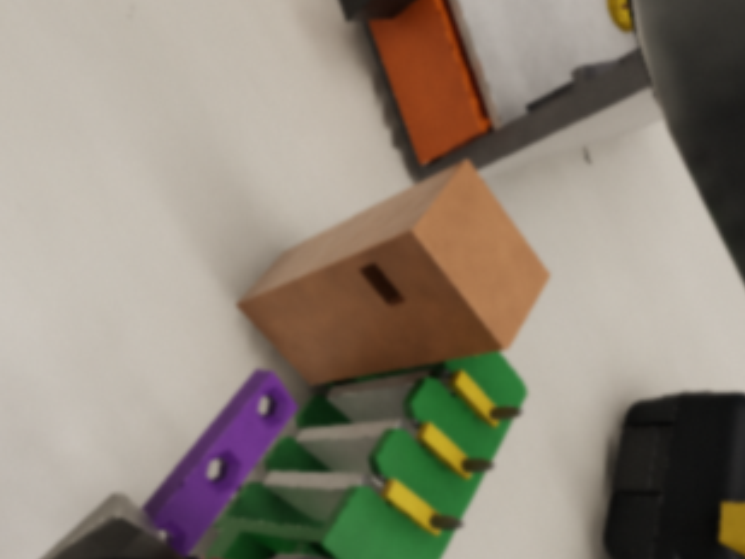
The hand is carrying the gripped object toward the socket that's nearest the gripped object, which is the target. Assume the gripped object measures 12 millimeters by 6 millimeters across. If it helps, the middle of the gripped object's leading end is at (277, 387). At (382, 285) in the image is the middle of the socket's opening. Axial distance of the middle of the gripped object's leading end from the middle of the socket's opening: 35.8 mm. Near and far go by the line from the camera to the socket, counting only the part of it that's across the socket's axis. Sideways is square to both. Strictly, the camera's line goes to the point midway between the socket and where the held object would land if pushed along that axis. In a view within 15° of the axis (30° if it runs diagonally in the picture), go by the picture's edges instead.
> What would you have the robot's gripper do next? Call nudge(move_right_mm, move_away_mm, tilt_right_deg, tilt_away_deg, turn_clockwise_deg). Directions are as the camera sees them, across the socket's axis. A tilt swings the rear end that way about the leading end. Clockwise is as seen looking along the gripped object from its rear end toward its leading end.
nudge(4.6, -6.1, 0, 1, -17)
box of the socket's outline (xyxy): [357, 262, 406, 306]
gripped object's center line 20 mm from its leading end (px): (224, 456)
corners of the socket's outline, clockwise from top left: (357, 269), (374, 262), (406, 301), (389, 306)
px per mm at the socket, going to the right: 4.1
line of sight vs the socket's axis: 54°
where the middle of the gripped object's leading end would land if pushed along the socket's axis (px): (358, 285)
